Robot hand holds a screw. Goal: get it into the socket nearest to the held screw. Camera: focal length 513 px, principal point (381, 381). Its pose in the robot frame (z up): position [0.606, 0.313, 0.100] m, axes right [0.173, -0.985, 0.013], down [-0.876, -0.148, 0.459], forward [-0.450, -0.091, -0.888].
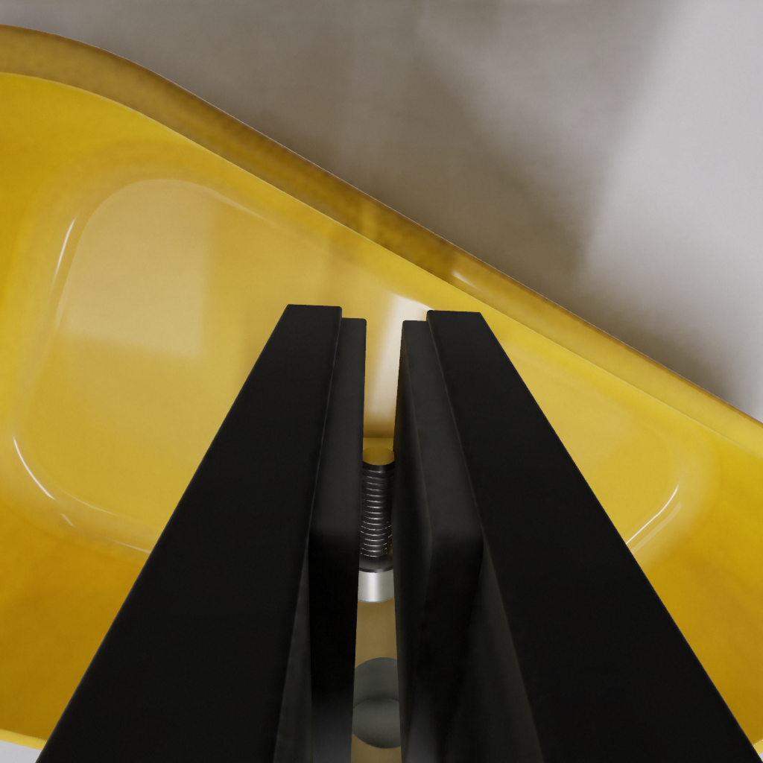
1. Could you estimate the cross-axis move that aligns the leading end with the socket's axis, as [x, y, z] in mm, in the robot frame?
[0.5, -3.6, -0.6]

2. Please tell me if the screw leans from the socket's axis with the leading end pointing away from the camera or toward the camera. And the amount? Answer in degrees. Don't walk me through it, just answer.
toward, 5°

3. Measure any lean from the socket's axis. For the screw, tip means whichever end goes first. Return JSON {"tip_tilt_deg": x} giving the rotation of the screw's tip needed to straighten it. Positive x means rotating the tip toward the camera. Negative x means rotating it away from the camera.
{"tip_tilt_deg": -5}

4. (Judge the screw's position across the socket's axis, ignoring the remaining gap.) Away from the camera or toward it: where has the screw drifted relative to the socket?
Toward it

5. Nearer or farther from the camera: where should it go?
farther

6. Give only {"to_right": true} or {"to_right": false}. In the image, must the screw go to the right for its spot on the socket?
{"to_right": true}

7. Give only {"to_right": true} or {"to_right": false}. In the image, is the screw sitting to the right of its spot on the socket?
{"to_right": false}

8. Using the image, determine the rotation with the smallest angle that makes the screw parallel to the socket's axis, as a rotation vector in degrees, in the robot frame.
[1, -5, 0]

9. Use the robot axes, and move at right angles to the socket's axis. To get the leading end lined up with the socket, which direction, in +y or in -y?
-y
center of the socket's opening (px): (385, 699)
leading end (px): (371, 579)
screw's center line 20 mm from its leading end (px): (377, 461)
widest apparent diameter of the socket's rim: 92 px
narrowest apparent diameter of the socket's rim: 88 px
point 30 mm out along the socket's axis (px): (396, 576)
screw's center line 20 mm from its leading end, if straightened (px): (377, 468)
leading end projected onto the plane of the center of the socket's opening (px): (364, 702)
